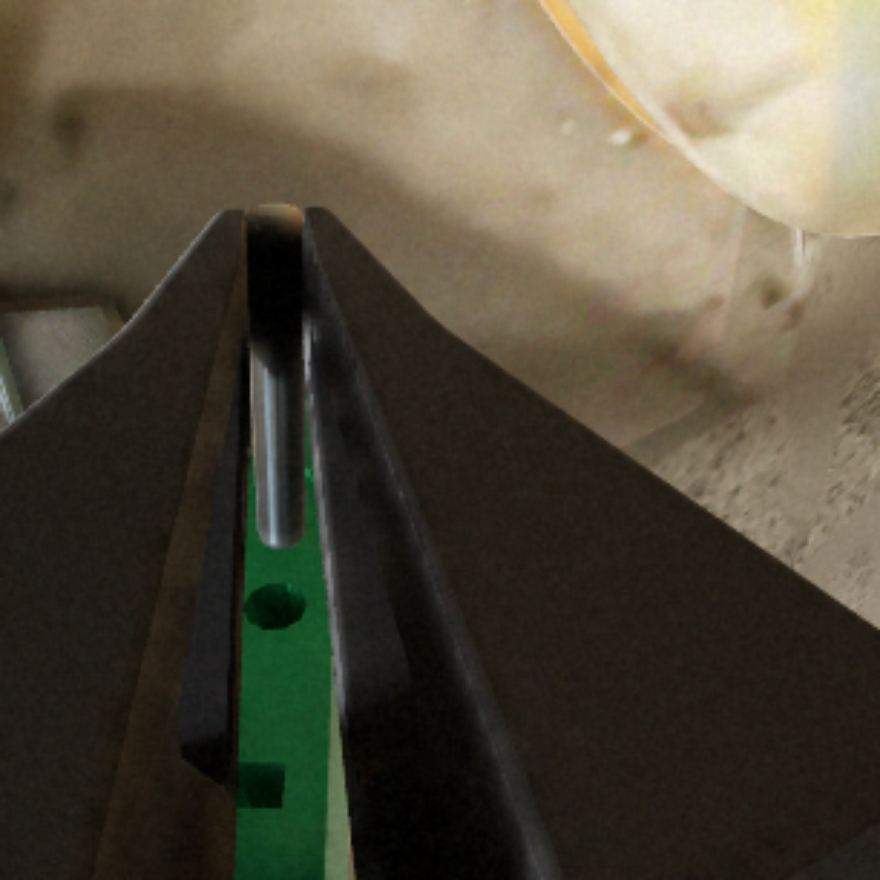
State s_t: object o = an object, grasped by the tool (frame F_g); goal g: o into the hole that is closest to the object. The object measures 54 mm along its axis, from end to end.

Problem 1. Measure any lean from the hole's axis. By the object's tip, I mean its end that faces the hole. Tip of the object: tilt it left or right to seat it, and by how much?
Right by 6°

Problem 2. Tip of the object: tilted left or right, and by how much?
Left by 6°

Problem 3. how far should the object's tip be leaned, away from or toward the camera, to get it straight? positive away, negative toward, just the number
-2°

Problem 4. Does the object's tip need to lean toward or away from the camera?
It needs to lean toward the camera.

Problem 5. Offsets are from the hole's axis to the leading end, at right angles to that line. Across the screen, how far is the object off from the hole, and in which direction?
3.3 mm to the right

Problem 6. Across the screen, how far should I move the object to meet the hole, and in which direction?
3.3 mm to the left

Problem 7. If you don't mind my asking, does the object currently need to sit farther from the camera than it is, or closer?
farther

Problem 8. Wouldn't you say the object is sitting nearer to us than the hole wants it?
Yes

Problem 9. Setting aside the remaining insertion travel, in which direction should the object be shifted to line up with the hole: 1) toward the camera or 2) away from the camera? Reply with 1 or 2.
2
